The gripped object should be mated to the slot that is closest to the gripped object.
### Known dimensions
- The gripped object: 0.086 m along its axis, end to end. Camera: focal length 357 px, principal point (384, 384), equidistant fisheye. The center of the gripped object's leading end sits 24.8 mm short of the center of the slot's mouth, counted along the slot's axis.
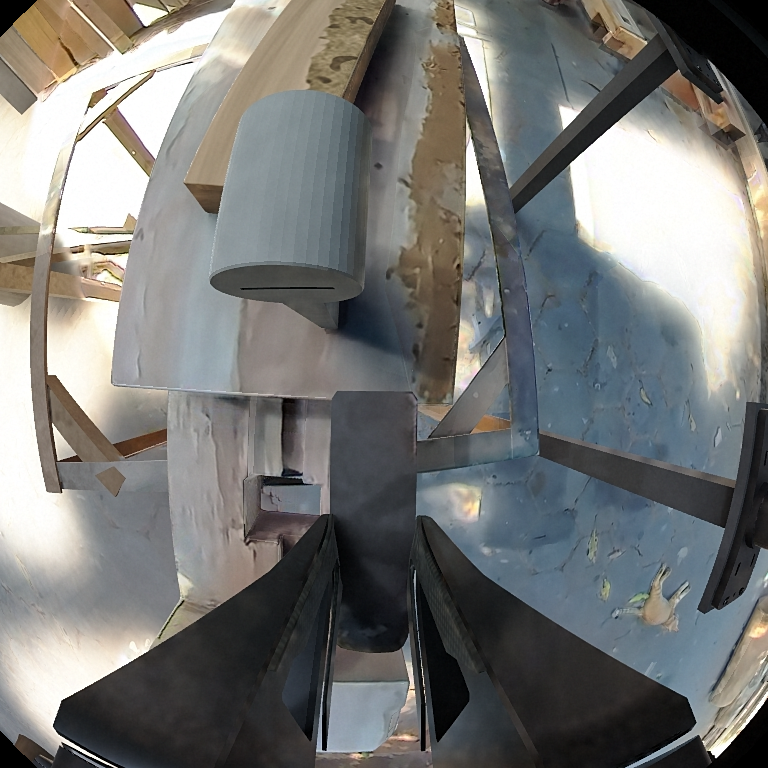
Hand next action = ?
Move the gripped object 23.7 mm to the left and 4.8 mm toward the viewer. Then guide it straight in.
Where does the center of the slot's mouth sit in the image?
(285, 288)
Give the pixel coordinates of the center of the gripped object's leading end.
(374, 390)
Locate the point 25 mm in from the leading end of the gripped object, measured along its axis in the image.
(373, 484)
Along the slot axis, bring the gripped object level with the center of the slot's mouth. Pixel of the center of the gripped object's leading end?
(378, 296)
